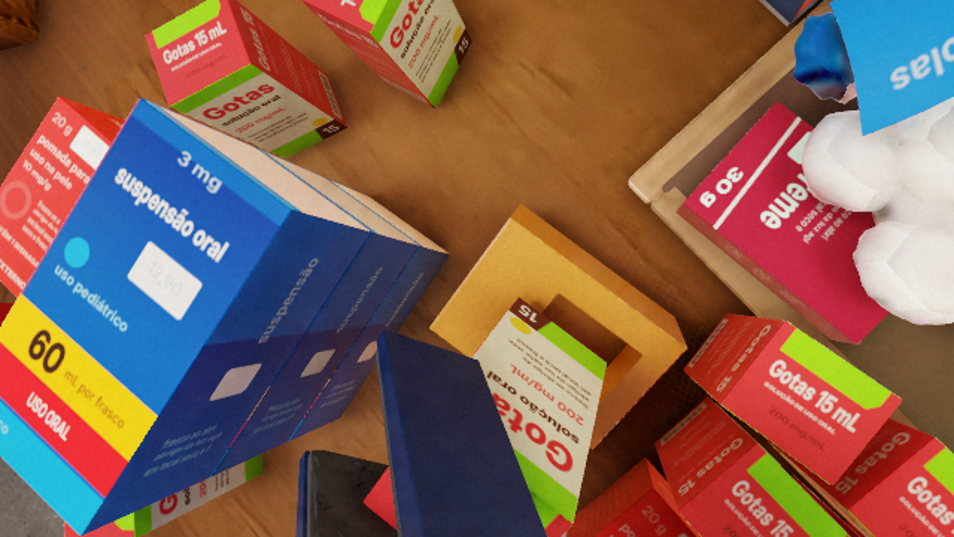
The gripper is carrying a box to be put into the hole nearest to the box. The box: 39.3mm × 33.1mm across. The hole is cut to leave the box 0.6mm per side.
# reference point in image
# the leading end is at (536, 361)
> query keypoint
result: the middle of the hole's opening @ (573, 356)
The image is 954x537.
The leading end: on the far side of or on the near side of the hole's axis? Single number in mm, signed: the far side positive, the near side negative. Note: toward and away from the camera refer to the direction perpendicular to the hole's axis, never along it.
-2.3

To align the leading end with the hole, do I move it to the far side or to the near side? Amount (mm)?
2.3 mm to the far side

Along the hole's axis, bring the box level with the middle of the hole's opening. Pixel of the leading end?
(540, 345)

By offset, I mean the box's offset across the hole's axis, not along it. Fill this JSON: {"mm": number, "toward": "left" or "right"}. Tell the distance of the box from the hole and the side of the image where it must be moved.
{"mm": 13.3, "toward": "right"}

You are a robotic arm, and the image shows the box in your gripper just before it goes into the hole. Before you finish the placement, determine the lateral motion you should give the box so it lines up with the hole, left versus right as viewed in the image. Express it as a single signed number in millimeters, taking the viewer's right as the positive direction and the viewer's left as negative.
+13.3 mm

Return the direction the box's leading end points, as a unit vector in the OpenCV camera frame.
[0.29, -0.25, 0.92]

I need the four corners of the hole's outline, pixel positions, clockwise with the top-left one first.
(558, 292), (643, 355), (587, 416), (506, 356)

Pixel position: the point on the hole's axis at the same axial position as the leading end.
(572, 373)

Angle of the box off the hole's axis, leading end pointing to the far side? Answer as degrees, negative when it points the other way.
-1

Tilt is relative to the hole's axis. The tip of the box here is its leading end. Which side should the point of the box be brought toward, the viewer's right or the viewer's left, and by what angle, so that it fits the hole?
The viewer's left, 6°

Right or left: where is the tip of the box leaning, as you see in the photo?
right

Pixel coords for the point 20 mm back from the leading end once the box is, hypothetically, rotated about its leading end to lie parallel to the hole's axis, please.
(531, 385)

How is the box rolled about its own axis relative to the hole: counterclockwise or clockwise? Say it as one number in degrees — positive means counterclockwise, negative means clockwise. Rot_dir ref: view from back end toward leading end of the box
1

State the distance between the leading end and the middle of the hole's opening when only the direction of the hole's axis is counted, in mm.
15.9
